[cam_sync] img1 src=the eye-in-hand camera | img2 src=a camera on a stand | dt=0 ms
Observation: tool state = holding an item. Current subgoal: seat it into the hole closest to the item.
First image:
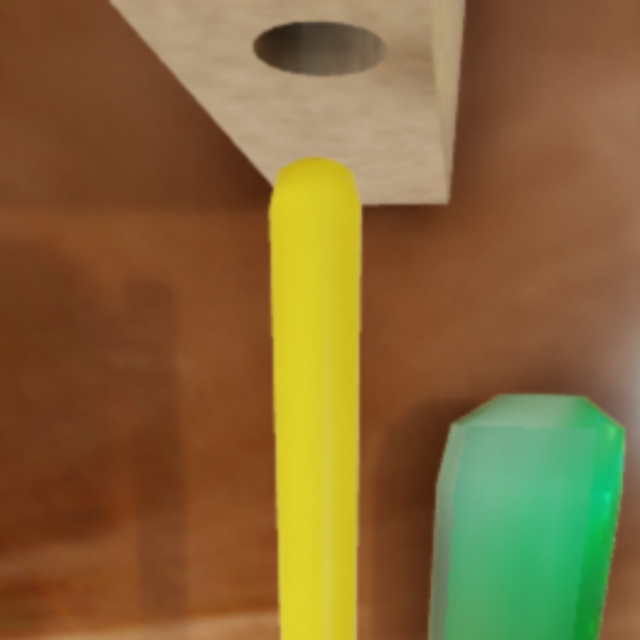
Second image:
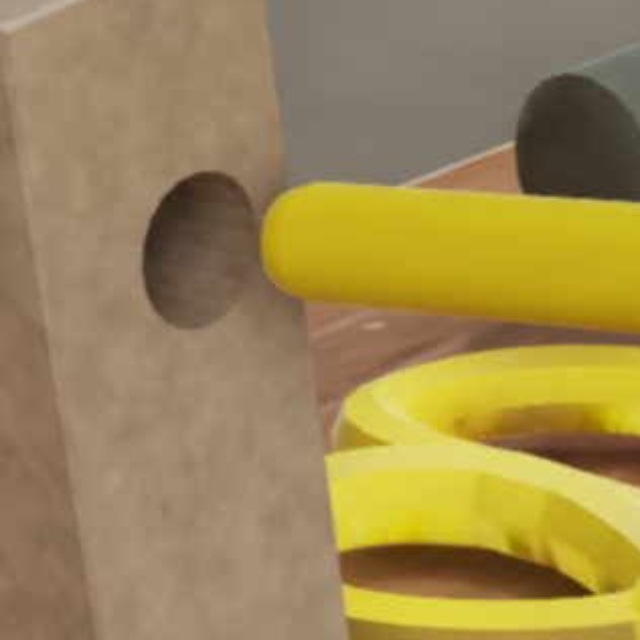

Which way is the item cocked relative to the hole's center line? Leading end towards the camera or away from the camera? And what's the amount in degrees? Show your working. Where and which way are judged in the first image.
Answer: If it were straight, the item would be seen about 77° from end-on
It's seen about 72° from end-on
Its back end leans 77 - 72 = 5° towards the camera, so its leading end points away from the camera
So: Away, 5 degrees
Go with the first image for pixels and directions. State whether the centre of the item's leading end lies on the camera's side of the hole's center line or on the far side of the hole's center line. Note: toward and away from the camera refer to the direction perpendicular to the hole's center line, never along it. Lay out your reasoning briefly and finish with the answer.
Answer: The first image: leading end at [315, 165], hole at [320, 50]
The second image: leading end at [285, 240], hole at [200, 250]
Let g be the gap along the axis, d the offset away from the first image's camera, and s the offset to the right in the first image
s ≈ -0.3 mm
In the first image it looks 7.0 mm out along the axis: 0.95 g + 0.3 d = 7.0
In the second image it looks -1.9 mm across the axis (down is positive): 0.95 d - 0.32 s = -1.9
Solving: g = 8.0 mm, d = -2.1 mm
So: Camera's side
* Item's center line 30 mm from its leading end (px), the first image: [314, 533]
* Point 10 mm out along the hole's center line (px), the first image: [317, 200]
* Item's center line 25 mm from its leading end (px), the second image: [586, 265]
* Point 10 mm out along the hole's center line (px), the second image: [310, 274]
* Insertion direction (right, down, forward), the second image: [-0.75, -0.19, 0.63]
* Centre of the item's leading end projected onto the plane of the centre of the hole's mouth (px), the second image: [197, 221]
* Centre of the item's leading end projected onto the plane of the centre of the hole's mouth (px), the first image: [317, 39]
